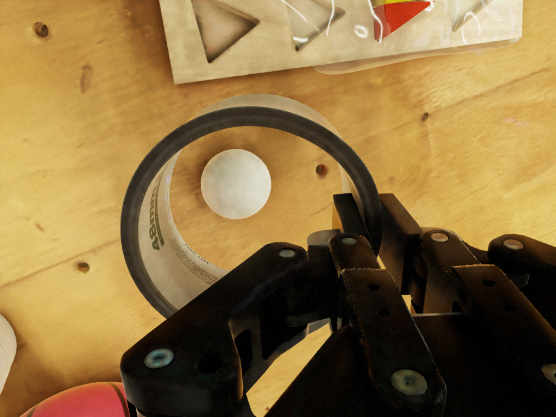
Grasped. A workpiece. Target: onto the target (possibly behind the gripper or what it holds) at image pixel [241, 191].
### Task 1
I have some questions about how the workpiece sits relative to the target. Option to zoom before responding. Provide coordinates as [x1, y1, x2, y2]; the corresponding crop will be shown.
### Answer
[110, 30, 420, 340]
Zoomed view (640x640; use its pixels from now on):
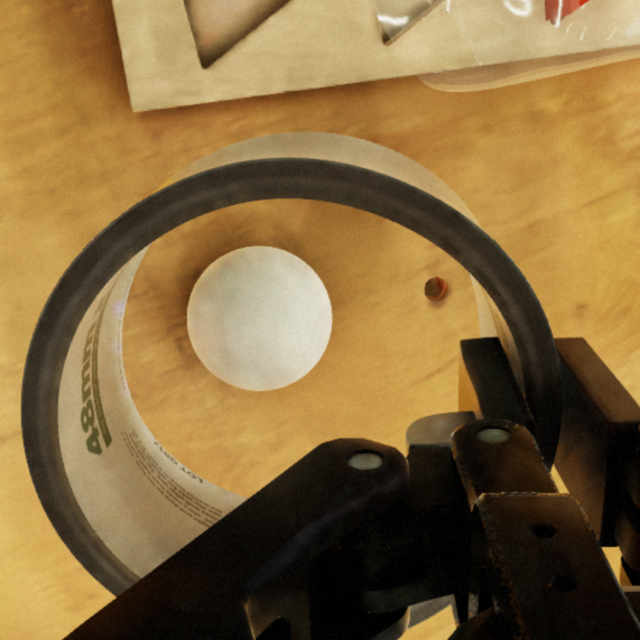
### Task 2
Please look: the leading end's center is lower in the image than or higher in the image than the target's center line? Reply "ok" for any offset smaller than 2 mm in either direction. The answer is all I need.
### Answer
higher
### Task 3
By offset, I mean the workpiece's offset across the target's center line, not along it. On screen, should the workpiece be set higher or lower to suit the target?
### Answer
lower
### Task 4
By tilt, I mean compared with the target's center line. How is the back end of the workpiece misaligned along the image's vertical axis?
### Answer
Tilted down
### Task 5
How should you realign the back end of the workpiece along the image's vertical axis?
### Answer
Tilt it up
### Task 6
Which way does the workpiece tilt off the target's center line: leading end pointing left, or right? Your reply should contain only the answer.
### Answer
right
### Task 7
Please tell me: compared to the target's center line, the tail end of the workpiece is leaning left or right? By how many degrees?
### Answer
left, 13°
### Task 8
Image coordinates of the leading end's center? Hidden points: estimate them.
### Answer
[297, 341]
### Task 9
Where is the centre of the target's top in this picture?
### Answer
[270, 334]
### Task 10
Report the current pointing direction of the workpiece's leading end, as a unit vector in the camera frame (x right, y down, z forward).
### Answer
[-0.01, -0.32, 0.95]
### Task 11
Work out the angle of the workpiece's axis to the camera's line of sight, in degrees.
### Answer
17°
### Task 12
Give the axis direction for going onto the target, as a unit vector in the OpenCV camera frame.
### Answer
[-0.23, -0.26, 0.94]
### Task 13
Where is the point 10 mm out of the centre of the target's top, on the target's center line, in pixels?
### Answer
[276, 343]
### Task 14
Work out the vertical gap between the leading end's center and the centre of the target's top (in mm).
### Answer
35 mm
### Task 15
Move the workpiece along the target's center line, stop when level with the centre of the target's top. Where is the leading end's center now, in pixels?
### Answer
[273, 308]
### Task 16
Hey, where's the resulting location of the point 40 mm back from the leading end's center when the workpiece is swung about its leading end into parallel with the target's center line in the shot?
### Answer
[337, 393]
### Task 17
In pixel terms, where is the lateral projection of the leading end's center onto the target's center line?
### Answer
[294, 371]
